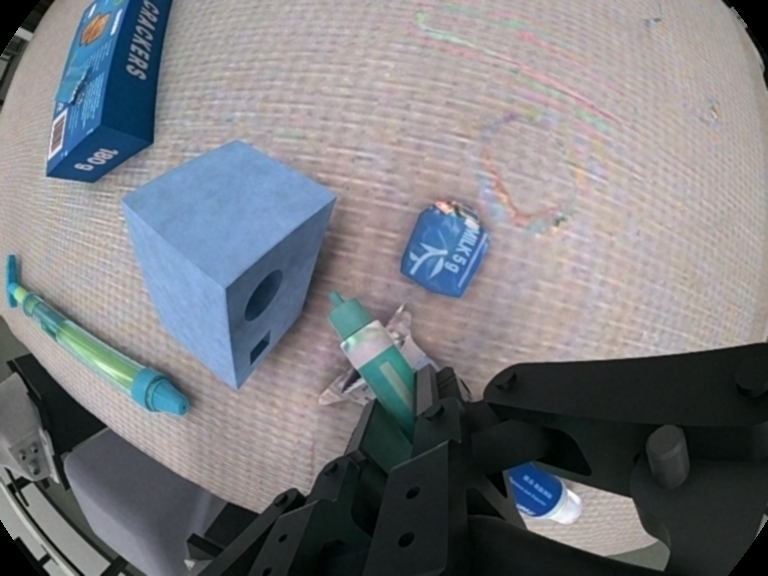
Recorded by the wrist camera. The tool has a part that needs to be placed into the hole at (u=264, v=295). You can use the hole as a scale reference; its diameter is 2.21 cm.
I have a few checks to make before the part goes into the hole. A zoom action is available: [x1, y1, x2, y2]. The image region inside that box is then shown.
[180, 200, 470, 490]
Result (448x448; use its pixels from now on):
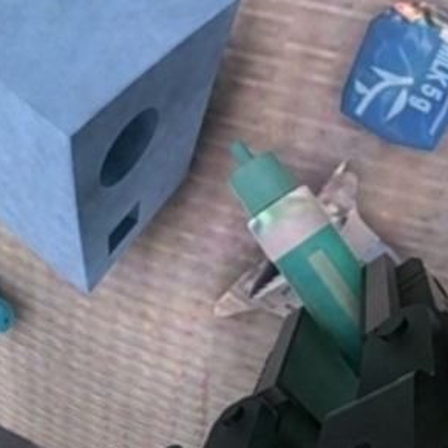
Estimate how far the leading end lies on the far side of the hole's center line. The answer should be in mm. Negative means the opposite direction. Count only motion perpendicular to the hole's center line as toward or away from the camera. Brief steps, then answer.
Leading end at (234, 142), hole at (130, 147)
Gap along the axis ≈ 18.0 mm
Pushed straight in, it lands at (176, 103)
Its miss has a component of 14.0 px away from the camera
Scale that way ≈ 1.26 px/mm
Offset = 14.0 / 1.26 = 11.1 mm
=> 11.1
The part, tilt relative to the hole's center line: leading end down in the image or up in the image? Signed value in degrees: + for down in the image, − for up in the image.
-23
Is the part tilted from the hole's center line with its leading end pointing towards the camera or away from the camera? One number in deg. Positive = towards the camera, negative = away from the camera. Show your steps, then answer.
If it were straight, the part would be seen about 81° from end-on
It's seen about 74° from end-on
Its back end leans 81 - 74 = 7° towards the camera, so its leading end points away from the camera
=> -7
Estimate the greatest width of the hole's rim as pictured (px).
95 px
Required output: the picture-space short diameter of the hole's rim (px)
31 px
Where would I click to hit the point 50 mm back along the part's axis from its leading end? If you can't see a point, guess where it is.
(350, 309)
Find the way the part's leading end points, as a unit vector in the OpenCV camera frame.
[-0.57, -0.80, 0.18]
